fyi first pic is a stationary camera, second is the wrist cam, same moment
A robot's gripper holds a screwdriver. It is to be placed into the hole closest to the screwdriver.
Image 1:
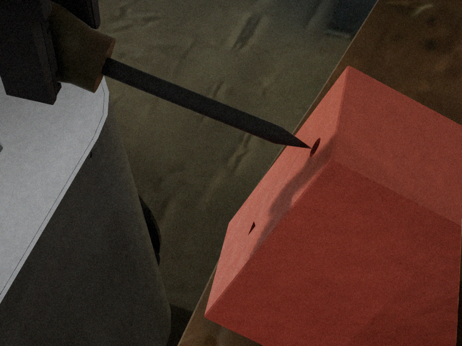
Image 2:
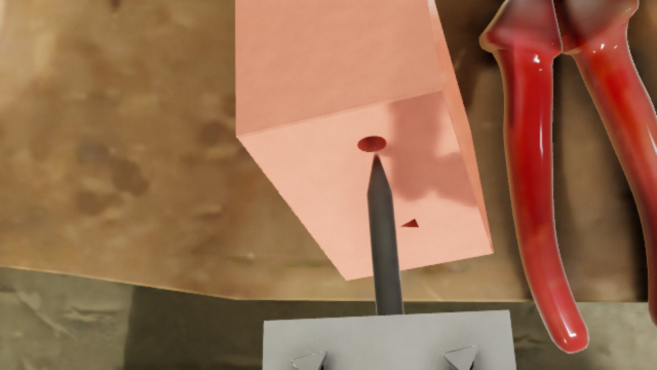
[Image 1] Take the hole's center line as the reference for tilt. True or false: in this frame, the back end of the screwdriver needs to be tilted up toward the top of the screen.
True

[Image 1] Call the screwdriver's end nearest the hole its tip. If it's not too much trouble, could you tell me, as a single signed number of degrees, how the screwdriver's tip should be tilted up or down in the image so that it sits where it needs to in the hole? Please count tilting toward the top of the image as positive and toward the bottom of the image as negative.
-6°

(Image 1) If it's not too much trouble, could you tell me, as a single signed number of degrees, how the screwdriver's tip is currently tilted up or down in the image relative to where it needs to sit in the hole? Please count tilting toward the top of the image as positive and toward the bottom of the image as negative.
+6°

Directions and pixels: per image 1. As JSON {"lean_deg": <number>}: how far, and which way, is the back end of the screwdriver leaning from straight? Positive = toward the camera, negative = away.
{"lean_deg": -8}

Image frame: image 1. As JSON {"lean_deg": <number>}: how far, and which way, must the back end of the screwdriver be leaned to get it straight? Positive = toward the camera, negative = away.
{"lean_deg": 8}

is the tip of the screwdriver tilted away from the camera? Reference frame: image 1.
no

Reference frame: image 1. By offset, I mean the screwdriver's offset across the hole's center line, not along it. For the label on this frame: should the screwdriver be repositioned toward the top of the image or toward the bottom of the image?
Top

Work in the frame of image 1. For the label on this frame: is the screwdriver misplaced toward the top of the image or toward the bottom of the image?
Bottom

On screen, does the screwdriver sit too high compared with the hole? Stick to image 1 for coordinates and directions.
No
